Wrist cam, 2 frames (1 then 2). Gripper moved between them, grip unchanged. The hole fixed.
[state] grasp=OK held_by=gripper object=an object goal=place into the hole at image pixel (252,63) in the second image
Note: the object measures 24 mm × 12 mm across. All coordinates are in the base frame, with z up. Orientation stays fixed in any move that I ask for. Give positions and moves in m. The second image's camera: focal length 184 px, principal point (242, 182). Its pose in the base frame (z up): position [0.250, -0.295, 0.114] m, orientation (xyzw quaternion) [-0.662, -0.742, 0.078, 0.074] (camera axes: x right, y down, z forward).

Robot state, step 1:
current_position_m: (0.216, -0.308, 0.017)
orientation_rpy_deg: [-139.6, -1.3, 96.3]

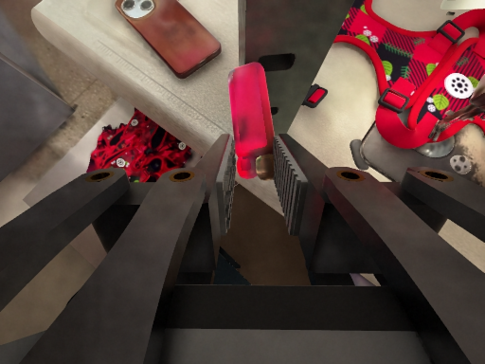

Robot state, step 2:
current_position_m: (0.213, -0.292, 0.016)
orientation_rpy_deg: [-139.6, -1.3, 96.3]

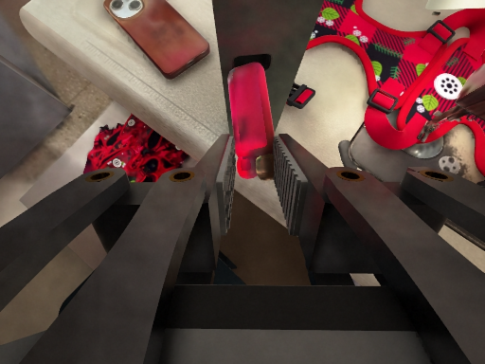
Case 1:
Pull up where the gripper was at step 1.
(0.216, -0.308, 0.017)
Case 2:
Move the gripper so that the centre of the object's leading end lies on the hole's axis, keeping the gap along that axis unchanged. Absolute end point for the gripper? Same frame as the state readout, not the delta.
(0.212, -0.287, 0.015)
